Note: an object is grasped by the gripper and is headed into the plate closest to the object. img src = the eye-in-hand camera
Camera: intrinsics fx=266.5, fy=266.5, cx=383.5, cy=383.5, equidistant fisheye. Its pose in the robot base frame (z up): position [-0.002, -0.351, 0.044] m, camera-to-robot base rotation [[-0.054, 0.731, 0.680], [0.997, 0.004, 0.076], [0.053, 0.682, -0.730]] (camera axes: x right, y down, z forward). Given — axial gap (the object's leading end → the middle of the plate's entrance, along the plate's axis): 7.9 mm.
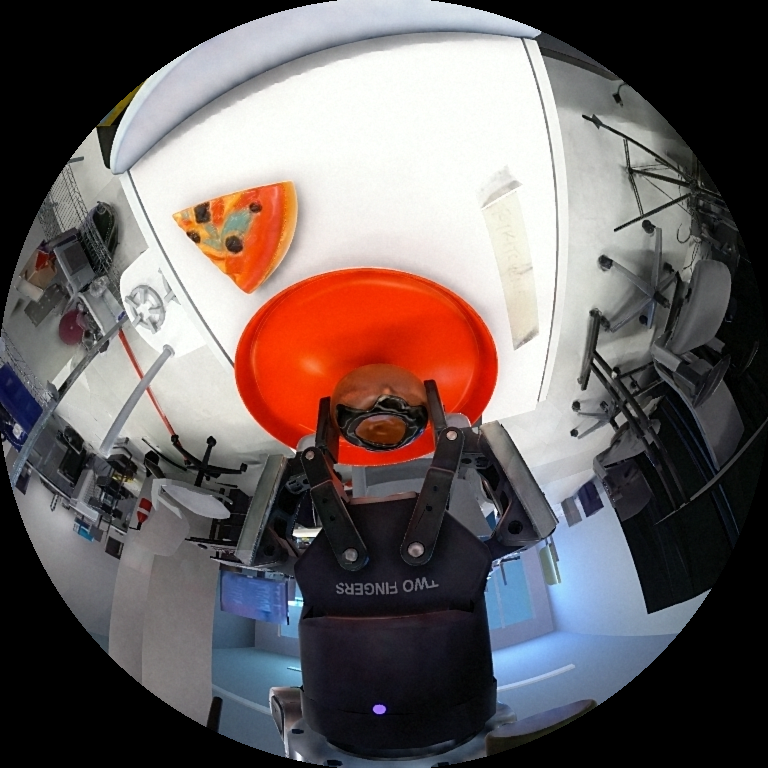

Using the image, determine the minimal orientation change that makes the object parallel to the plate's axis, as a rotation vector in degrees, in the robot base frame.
[1, -1, 0]
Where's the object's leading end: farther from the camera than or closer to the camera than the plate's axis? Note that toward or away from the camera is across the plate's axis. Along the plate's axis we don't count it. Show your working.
Leading end at (379, 397), plate at (366, 399)
Gap along the axis ≈ 7.9 mm
Pushed straight in, it lands at (378, 388)
Its miss has a component of 10.1 px closer to the camera
Scale that way ≈ 1.06 px/mm
Offset = 10.1 / 1.06 = 9.5 mm
Answer: Closer
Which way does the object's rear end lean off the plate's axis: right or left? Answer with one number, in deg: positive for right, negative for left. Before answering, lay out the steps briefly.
Leading end at (379, 397)
20 mm back along its center line: (380, 422)
If it were straight, that would be at (380, 421)
The difference has a component of 0.3 px right
At about 1.72 px/mm, that's 0.3 / 1.72 = 0.2 mm
Its rear end leans asin(0.2 / 20) = 1° that way, so its leading end points left
Answer: 1
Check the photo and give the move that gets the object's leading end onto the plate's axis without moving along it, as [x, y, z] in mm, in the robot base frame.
[10.0, -7.9, 0.0]
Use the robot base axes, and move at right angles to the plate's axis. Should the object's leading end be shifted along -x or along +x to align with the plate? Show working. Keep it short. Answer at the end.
Move right ≈ -8.4 mm, along [-0.05, 1.00, 0.00]
Move farther from the camera ≈ 9.6 mm, along [1.00, 0.05, 0.00]
x: -8.4 × -0.05 + 9.6 × 1.0 = 10.0 mm
Answer: +x
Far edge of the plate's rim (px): (370, 465)
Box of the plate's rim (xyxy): [237, 270, 494, 464]
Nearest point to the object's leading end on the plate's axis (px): (366, 407)
